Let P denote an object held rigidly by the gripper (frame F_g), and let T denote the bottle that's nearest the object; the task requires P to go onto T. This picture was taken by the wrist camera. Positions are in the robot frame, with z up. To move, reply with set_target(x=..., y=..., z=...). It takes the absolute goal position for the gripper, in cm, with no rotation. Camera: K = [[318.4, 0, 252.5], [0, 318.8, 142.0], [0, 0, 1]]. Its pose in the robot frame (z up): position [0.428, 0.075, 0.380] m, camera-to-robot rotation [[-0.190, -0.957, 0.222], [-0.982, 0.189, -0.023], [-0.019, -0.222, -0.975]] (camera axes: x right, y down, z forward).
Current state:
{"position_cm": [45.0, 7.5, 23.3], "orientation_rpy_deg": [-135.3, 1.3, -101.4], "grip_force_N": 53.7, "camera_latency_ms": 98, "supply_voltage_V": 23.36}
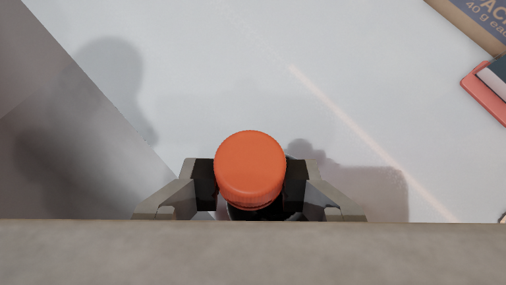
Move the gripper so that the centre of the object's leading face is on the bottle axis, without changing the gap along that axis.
set_target(x=44.2, y=6.3, z=23.3)
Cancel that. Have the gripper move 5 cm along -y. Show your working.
Now at [45.0, 7.5, 23.3]
Move by [0.0, -5.0, 0.0]
x: 45.0 + 0.0 = 45.0
y: 7.5 - 5.0 = 2.5
z: 23.3 + 0.0 = 23.3
=> set_target(x=45.0, y=2.5, z=23.3)
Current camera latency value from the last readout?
98 ms
